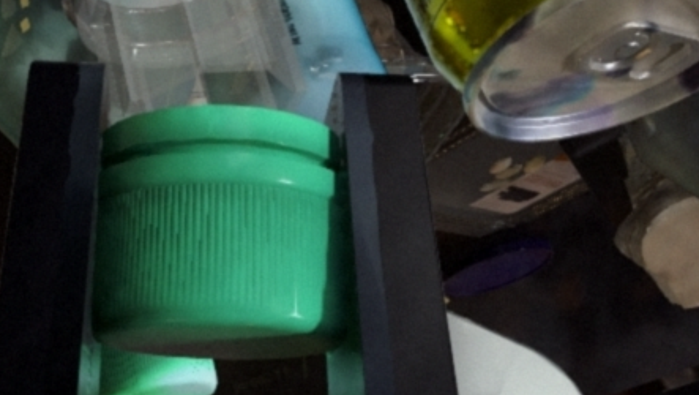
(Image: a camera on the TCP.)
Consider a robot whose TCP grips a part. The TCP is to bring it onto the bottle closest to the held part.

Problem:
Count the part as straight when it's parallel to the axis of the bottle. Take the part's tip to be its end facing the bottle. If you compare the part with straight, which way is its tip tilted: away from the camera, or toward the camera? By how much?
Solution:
Toward the camera, 7 degrees
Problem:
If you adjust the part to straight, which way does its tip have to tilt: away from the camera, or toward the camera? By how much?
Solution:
Away from the camera, 7 degrees
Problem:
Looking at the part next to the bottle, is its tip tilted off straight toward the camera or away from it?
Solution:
Its tip is tilted off toward the camera.
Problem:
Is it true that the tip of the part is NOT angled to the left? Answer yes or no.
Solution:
yes
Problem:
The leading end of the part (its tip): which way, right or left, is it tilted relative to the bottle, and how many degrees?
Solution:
Right, 15°
